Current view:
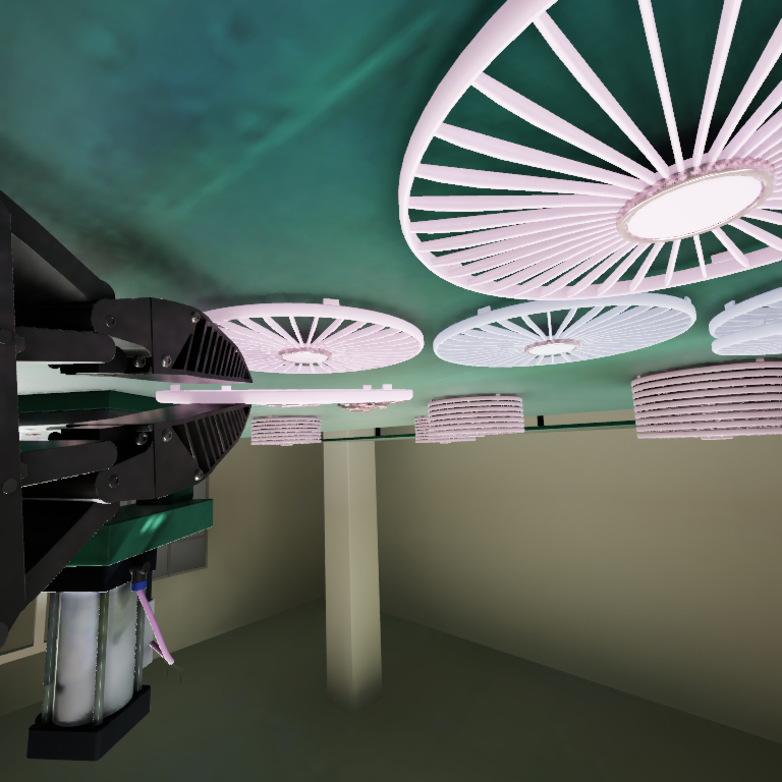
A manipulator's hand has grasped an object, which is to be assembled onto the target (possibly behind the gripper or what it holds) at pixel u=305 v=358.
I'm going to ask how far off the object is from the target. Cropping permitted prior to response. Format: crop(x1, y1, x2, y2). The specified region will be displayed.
crop(90, 220, 460, 590)
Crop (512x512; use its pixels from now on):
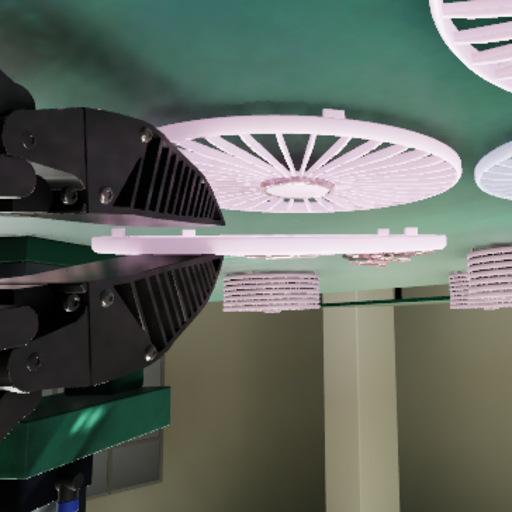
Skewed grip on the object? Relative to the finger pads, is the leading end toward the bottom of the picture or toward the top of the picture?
Up
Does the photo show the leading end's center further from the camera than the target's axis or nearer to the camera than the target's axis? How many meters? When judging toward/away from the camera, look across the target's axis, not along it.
Hard to tell from this view: somewhere between 0.008 m nearer and 0.005 m further. I'd look again from closer, or from another side.
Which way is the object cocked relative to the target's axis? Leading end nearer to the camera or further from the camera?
Nearer
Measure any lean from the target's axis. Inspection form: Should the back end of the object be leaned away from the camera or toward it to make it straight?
The back end should be leaned 8° toward the camera.
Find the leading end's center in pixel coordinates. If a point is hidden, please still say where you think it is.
(281, 228)
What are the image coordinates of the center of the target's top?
(297, 192)
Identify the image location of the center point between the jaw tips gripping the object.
(183, 239)
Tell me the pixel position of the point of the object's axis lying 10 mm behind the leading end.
(281, 252)
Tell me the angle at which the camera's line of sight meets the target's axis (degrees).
78
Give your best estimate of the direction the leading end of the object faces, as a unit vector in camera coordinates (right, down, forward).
[0.00, -1.00, -0.01]
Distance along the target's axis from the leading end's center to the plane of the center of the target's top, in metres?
0.015 m
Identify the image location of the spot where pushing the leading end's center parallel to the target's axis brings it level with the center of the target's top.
(281, 193)
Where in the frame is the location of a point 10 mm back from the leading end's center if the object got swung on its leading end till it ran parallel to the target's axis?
(281, 251)
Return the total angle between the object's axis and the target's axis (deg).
8
